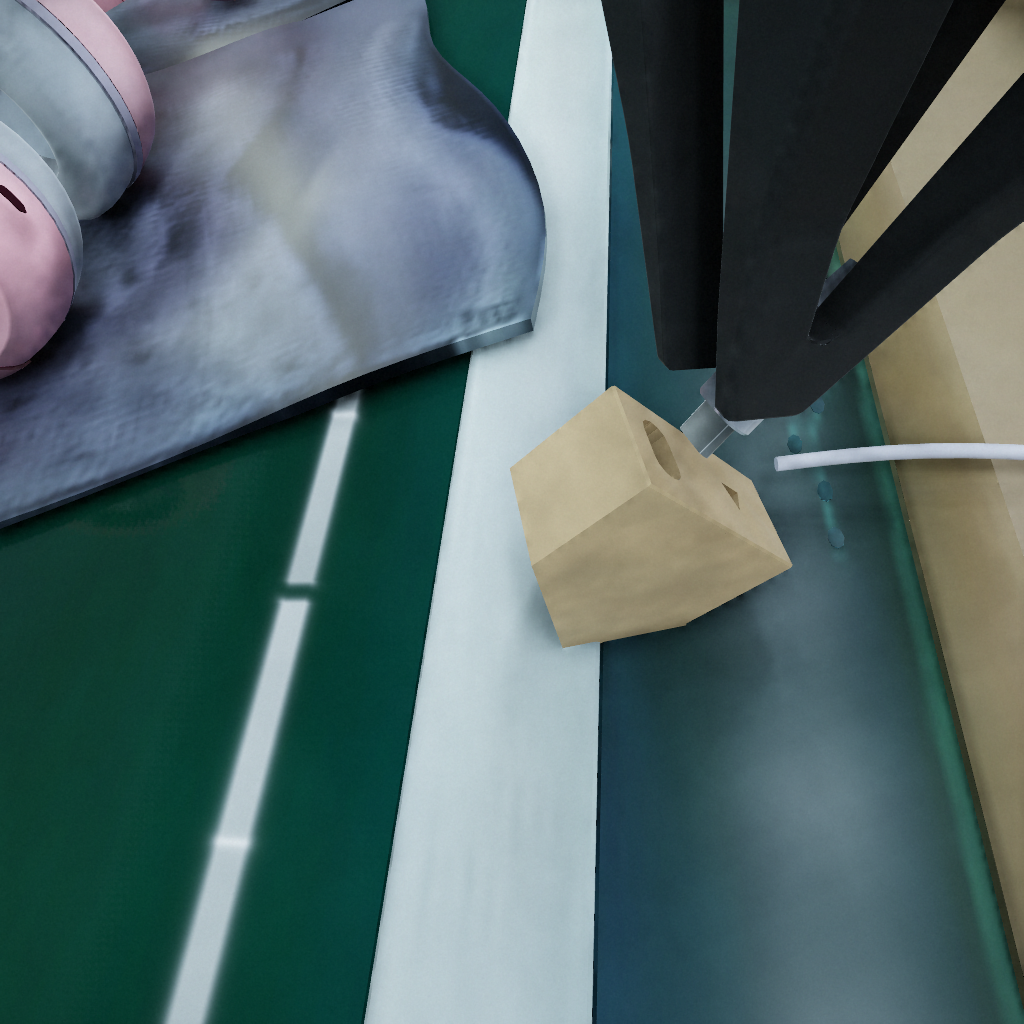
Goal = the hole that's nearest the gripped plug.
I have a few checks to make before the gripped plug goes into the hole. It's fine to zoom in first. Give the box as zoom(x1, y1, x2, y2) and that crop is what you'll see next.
zoom(590, 400, 750, 560)
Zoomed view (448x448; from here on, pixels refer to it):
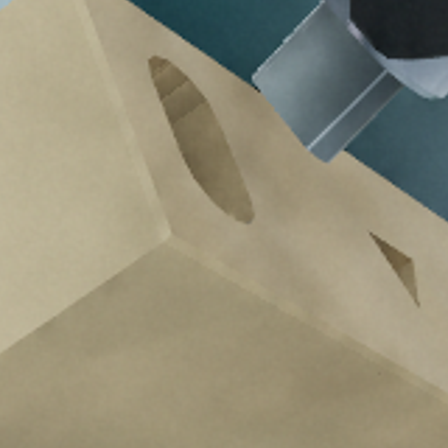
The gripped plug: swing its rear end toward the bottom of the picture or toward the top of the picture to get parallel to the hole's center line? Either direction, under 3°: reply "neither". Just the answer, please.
Down
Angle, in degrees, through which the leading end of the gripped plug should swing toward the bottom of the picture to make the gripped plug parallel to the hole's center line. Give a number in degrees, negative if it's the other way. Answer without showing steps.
-12
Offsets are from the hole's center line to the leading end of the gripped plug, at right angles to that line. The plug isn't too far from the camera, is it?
No, it isn't.
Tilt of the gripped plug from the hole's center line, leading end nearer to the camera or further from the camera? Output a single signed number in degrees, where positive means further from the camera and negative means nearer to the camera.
-4
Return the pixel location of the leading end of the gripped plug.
(289, 119)
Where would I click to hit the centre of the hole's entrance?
(201, 138)
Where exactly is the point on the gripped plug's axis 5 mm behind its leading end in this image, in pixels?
(349, 56)
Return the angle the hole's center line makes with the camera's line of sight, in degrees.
72°
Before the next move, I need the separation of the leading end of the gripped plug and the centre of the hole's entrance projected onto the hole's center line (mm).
6 mm
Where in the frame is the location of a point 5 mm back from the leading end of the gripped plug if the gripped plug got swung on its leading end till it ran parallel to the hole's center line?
(360, 70)
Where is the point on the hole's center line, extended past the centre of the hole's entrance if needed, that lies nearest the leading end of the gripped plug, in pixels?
(277, 84)
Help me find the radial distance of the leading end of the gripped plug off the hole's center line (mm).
3 mm
